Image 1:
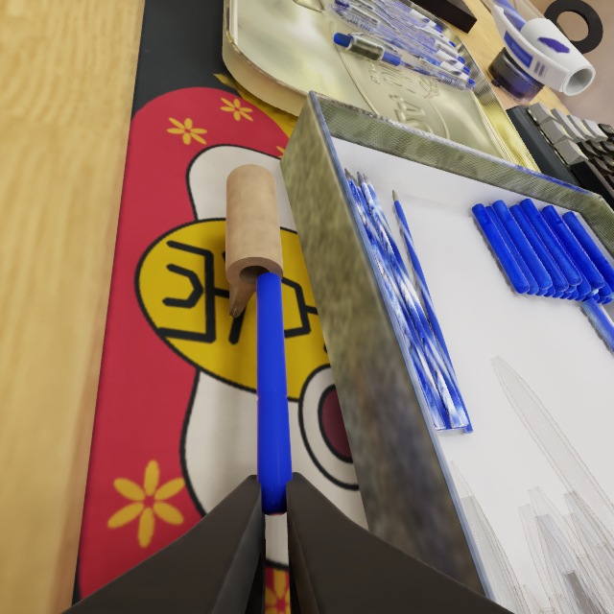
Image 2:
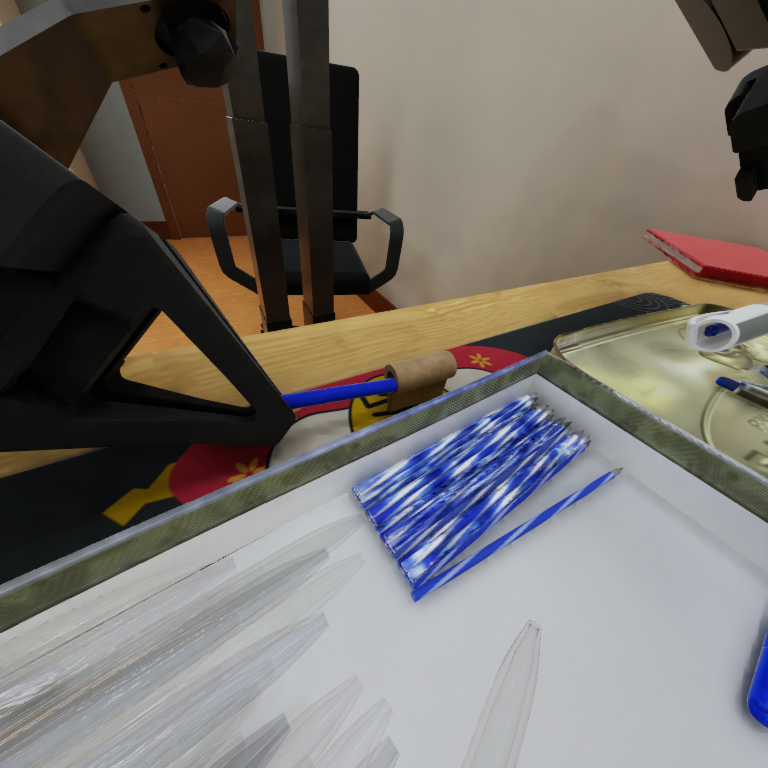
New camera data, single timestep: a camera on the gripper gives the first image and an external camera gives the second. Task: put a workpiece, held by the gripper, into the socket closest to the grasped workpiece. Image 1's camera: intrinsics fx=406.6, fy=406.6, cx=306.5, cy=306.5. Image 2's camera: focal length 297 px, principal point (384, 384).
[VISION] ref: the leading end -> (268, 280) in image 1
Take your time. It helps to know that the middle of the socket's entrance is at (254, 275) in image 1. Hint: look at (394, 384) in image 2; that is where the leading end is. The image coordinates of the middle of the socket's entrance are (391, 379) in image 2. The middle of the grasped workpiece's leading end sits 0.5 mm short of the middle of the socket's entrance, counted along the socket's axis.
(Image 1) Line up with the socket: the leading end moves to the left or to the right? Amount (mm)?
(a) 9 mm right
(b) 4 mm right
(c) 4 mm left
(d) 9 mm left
c
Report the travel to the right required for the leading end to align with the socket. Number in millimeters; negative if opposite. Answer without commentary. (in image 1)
-4
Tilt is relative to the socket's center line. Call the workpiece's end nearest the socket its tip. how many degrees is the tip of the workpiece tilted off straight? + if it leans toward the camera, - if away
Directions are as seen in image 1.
-5°
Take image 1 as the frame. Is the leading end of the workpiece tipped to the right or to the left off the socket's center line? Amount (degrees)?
1 deg right
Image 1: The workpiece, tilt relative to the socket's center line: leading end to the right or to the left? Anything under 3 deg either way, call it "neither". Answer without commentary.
neither
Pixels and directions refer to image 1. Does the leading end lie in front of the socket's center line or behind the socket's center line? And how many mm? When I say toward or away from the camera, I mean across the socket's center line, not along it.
2 mm behind
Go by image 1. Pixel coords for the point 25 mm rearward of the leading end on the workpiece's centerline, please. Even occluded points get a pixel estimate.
(271, 362)
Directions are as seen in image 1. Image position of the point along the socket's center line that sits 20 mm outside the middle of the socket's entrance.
(257, 343)
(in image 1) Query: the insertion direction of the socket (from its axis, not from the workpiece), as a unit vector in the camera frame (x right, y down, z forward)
[-0.10, -0.83, 0.54]
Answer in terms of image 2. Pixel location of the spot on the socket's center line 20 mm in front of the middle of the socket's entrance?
(353, 389)
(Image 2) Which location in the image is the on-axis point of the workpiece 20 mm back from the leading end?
(355, 391)
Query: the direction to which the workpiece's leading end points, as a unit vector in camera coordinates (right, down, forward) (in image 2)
[0.90, -0.14, 0.42]
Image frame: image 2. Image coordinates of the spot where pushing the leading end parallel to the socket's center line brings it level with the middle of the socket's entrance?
(394, 384)
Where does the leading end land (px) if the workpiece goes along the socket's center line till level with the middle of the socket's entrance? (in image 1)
(268, 278)
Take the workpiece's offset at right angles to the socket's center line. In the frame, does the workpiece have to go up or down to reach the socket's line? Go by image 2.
It has to go up in the frame.
